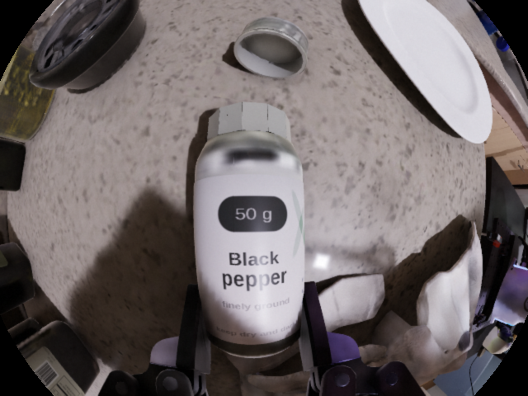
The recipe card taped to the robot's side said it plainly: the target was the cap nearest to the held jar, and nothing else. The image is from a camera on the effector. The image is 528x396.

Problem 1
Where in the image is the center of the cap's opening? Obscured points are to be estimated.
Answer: [269, 57]
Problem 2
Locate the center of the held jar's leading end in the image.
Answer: [248, 124]
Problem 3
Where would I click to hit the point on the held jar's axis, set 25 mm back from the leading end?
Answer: [249, 177]
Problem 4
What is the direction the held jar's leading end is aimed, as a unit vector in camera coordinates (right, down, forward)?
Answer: [-0.02, -0.99, 0.13]
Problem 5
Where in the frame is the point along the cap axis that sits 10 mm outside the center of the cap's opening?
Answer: [265, 69]
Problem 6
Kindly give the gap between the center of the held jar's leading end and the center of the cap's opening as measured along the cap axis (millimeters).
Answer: 47.5
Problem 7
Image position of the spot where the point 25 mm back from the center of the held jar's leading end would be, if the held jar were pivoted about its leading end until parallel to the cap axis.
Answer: [234, 176]
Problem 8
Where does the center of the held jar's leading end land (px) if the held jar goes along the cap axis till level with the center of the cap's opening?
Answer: [271, 52]
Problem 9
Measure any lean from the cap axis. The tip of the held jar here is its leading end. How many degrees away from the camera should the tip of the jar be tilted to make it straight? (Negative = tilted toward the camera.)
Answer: -7.1°
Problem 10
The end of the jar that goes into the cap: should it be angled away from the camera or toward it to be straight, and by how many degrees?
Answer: Toward the camera, 7.1°
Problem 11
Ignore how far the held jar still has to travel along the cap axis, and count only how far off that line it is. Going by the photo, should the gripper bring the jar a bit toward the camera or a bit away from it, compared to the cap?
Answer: A bit away from the camera, 4.5 mm.
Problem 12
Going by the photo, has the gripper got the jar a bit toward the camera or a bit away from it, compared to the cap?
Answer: A bit toward the camera, 4.5 mm.
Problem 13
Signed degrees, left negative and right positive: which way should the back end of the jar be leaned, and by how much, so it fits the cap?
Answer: -13.5°
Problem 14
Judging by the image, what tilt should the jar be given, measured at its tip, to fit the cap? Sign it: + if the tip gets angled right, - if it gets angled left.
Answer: 13.5°
